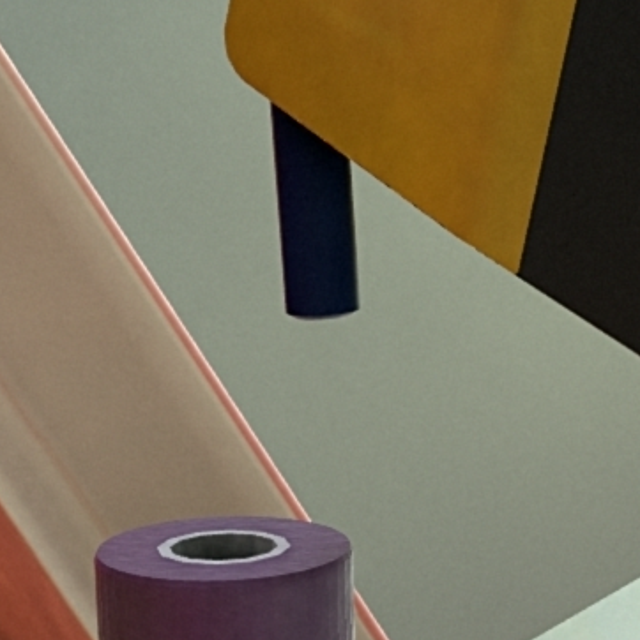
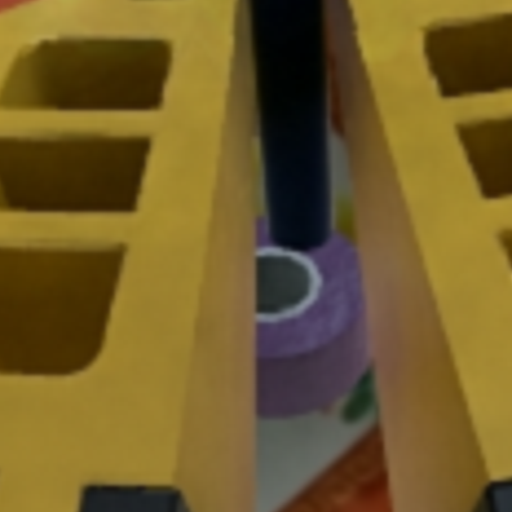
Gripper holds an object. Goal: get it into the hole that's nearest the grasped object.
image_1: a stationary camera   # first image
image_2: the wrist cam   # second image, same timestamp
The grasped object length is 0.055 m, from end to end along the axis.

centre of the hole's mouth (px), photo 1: [223, 546]
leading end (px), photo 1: [323, 316]
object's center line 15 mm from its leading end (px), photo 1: [311, 154]
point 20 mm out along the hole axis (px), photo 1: [215, 334]
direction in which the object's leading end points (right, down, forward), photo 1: [0.07, 0.98, 0.20]
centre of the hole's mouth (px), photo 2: [270, 283]
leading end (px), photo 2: [300, 232]
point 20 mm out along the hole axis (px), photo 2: [255, 178]
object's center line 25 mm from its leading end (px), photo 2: [289, 48]
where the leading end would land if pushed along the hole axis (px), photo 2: [312, 340]
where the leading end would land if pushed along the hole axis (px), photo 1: [328, 533]
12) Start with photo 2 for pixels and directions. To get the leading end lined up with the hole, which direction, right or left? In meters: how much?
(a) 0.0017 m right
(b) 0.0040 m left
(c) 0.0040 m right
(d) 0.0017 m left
b
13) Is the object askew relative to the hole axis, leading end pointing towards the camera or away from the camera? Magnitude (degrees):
towards, 3°
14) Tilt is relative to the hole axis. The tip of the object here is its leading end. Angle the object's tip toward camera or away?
away
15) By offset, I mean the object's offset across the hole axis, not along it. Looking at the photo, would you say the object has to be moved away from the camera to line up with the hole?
Yes
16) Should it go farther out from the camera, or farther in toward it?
Farther out from the camera, 9.8 mm.
